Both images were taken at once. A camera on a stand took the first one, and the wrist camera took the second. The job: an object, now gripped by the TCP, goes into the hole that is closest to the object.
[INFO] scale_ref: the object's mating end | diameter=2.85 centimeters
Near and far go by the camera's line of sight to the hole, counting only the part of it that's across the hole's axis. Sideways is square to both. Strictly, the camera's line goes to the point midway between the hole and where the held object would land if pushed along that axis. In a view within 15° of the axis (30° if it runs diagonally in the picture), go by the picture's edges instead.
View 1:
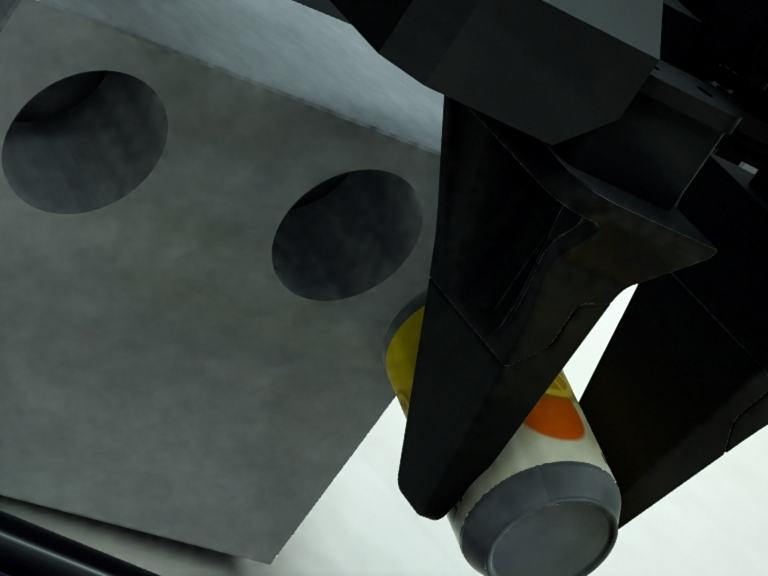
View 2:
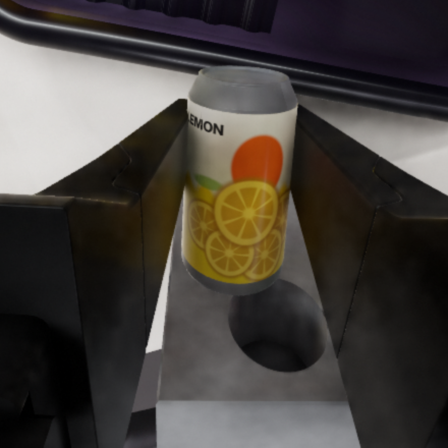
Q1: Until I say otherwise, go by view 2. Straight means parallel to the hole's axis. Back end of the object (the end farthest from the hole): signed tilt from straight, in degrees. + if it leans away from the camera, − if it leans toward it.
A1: 7°
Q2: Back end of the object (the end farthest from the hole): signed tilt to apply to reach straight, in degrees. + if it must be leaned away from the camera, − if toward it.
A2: -7°
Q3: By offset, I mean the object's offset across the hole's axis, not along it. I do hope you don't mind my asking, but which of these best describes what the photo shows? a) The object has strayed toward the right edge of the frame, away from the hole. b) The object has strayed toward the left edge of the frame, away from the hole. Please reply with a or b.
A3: b
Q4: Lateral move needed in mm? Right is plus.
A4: 14 mm
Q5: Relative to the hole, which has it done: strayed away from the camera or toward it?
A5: toward
